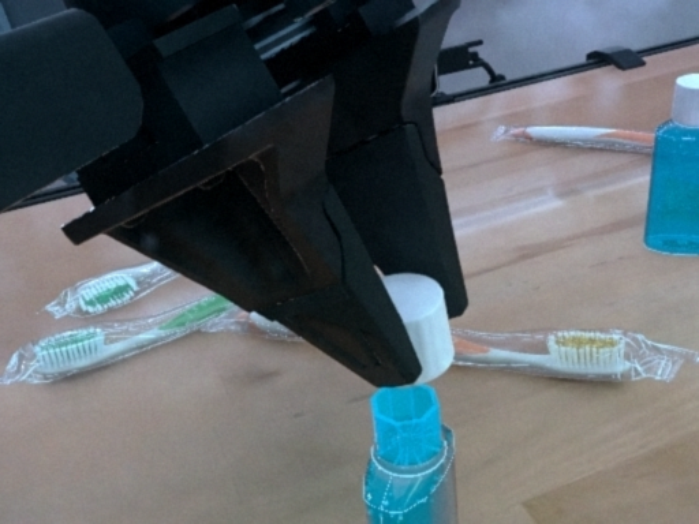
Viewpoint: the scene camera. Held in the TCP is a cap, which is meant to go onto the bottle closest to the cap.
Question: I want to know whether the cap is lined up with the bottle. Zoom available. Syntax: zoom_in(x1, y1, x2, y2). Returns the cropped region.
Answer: zoom_in(320, 280, 510, 470)
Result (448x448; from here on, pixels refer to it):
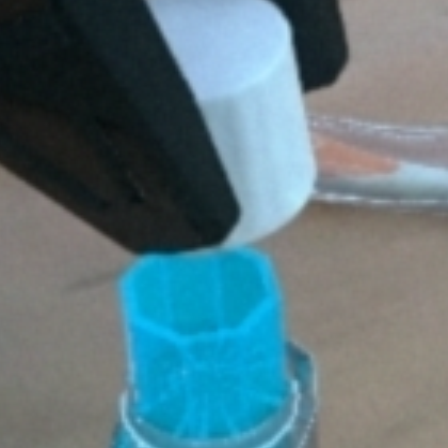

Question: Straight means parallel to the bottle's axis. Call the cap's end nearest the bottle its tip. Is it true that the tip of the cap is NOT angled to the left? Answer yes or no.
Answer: yes

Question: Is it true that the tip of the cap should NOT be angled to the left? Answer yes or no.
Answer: no

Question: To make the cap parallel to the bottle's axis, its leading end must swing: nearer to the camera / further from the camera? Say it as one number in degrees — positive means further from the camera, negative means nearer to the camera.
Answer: 1

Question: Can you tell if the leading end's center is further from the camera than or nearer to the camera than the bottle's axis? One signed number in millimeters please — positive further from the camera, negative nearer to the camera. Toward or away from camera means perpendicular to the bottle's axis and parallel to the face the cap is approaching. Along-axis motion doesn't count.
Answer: 0
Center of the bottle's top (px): (200, 288)
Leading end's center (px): (207, 184)
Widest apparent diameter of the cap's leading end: 218 px
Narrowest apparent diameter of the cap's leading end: 133 px
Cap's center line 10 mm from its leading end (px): (193, 107)
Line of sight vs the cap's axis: 53 deg
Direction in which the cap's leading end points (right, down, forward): [0.19, 0.85, 0.49]
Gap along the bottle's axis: 14 mm
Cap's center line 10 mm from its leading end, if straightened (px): (201, 107)
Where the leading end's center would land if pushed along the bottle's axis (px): (215, 287)
